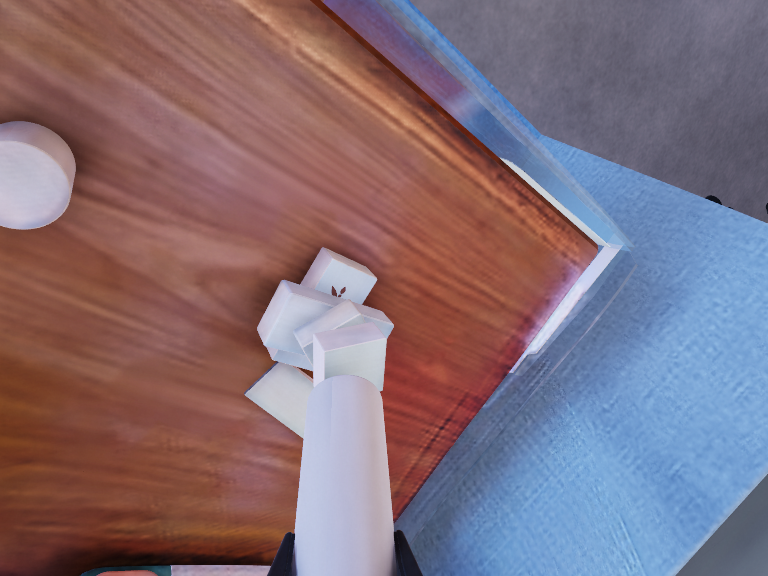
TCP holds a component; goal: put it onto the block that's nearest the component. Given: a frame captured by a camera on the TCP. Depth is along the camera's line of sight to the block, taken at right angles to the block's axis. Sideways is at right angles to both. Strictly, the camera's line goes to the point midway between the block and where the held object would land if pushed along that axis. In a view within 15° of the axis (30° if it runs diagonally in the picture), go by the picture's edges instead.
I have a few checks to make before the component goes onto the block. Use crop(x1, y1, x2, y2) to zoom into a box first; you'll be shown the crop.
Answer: crop(170, 240, 480, 550)
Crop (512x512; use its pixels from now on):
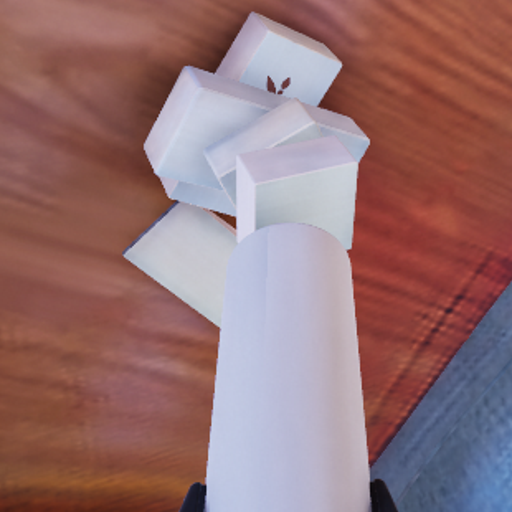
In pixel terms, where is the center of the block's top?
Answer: (306, 218)
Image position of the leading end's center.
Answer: (288, 269)
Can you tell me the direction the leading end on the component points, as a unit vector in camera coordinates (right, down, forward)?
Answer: [-0.08, -0.49, 0.87]
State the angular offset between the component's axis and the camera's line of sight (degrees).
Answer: 42
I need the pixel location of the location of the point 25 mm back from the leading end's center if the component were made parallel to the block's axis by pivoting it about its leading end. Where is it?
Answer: (330, 340)
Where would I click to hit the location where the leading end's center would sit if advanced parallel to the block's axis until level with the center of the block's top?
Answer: (265, 228)
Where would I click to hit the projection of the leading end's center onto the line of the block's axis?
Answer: (331, 257)
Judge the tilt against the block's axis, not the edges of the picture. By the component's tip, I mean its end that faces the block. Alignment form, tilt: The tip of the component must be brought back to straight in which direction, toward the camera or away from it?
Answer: The tip must be brought back 9° toward the camera.
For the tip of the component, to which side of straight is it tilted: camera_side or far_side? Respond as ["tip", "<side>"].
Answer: ["tip", "far_side"]
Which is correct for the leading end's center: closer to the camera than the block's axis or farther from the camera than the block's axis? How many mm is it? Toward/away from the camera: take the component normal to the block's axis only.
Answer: 4.9 mm closer
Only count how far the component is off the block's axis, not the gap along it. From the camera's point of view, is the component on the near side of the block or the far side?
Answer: The near side.
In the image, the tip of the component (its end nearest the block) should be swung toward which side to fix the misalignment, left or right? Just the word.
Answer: left
